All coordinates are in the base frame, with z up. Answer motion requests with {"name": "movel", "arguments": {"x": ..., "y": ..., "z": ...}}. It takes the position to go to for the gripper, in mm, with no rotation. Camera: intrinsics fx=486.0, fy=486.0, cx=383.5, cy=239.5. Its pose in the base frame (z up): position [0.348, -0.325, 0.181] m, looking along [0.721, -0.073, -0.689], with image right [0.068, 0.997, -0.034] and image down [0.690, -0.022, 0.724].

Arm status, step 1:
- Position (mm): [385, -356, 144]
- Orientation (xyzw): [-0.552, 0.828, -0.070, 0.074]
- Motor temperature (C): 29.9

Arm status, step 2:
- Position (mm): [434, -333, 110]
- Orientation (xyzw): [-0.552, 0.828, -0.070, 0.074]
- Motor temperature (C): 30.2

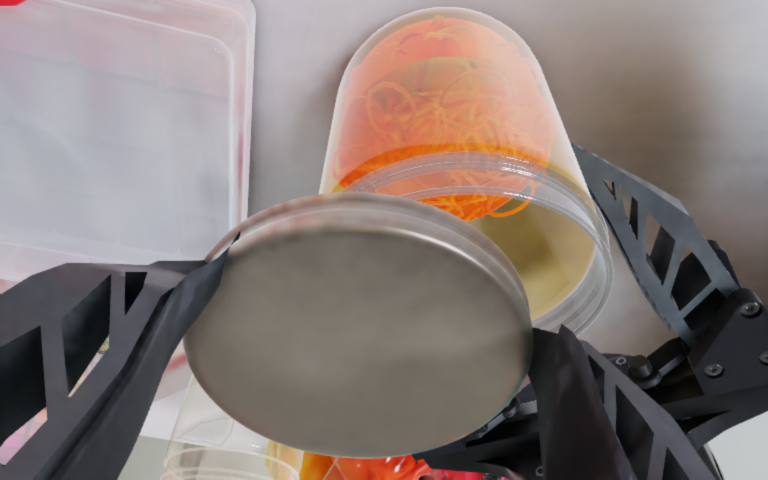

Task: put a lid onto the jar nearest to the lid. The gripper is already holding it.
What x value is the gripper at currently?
434
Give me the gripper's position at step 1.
[385, -356, 144]
